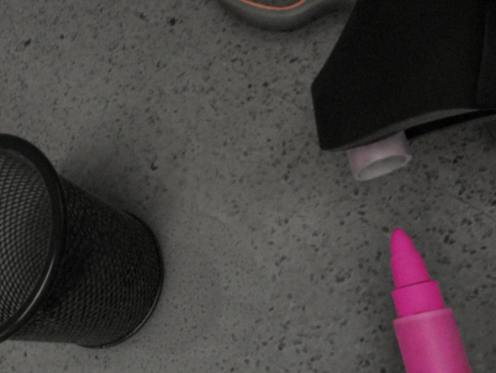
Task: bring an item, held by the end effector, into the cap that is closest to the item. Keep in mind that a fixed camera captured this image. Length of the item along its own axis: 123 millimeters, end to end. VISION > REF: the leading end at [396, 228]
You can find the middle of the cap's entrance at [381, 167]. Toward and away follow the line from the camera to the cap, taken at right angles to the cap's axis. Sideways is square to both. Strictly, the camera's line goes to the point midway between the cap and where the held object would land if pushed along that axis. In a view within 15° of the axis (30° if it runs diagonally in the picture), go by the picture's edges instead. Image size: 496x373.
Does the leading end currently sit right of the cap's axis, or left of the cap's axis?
left

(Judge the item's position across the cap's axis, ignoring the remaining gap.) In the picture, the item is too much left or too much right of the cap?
Too much left

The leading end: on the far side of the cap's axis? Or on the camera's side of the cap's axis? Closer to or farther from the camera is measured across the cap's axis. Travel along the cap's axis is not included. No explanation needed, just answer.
far side

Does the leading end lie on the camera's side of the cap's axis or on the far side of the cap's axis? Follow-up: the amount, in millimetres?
far side, 8 mm

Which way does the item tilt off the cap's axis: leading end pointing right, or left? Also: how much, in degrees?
right, 0.4°

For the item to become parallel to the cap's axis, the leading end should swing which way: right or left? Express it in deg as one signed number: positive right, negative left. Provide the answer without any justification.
-0.4

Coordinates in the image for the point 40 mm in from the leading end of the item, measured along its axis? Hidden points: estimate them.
[437, 367]

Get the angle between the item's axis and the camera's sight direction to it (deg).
79.0°

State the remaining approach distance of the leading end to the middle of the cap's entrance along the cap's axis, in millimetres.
16 mm

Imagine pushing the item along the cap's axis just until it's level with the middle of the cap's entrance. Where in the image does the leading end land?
[380, 176]
